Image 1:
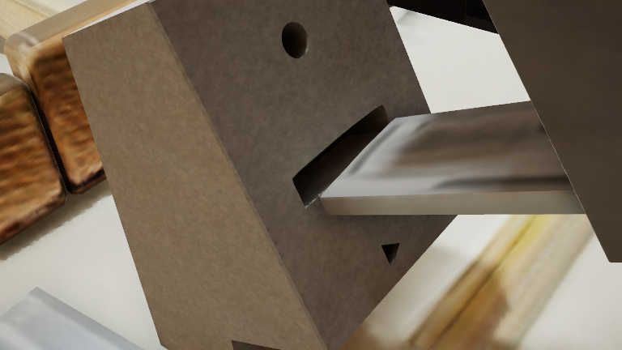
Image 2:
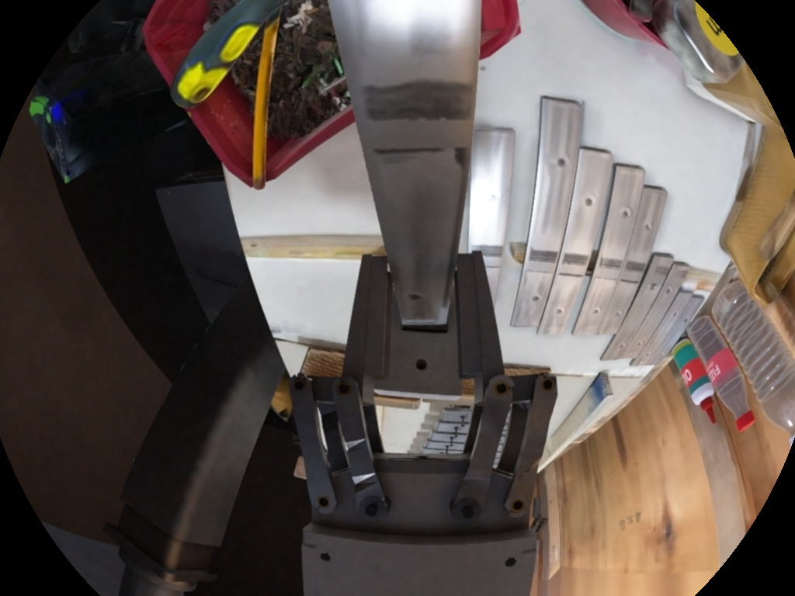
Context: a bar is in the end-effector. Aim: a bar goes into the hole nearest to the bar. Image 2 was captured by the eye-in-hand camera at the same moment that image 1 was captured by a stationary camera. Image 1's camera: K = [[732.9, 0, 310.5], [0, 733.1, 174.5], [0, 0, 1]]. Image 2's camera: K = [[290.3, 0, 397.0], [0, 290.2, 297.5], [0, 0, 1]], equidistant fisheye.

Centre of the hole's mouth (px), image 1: x=345, y=152
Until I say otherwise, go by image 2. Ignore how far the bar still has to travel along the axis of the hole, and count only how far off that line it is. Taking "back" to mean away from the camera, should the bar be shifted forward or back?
forward
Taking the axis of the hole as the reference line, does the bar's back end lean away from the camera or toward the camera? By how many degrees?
Away, 0.3°
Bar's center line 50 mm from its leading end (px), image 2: x=423, y=291
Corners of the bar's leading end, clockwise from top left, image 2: x=402, y=318, x=446, y=317, x=446, y=324, x=402, y=324
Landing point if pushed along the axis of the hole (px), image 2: x=424, y=322
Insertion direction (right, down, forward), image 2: [0.10, 0.42, 0.90]
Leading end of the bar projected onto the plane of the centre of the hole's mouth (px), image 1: x=352, y=163
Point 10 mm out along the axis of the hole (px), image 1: x=377, y=148
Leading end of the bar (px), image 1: x=363, y=163
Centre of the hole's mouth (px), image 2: x=424, y=327
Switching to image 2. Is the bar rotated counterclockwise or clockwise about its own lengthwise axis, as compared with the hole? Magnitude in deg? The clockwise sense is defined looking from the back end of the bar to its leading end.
Counterclockwise, 4.6°
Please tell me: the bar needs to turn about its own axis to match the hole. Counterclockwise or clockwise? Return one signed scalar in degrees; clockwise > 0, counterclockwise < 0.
4.6
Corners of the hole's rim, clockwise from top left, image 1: x=290, y=177, x=381, y=101, x=393, y=130, x=305, y=208
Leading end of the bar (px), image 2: x=424, y=321
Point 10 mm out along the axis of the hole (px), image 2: x=424, y=322
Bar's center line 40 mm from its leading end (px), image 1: x=515, y=151
